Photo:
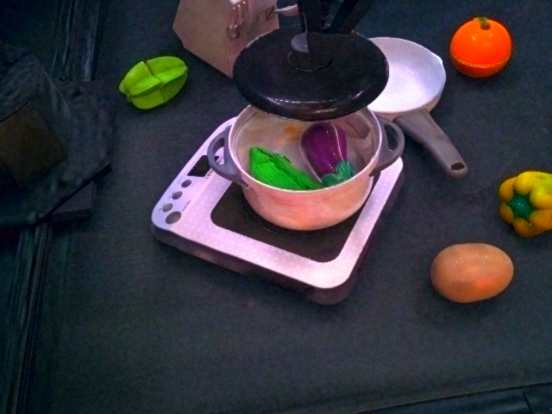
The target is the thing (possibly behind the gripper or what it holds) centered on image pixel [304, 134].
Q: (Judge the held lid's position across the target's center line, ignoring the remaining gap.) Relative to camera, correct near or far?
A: Near
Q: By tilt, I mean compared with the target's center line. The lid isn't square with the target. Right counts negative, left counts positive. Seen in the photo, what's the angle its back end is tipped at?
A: -2°
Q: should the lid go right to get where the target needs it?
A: no
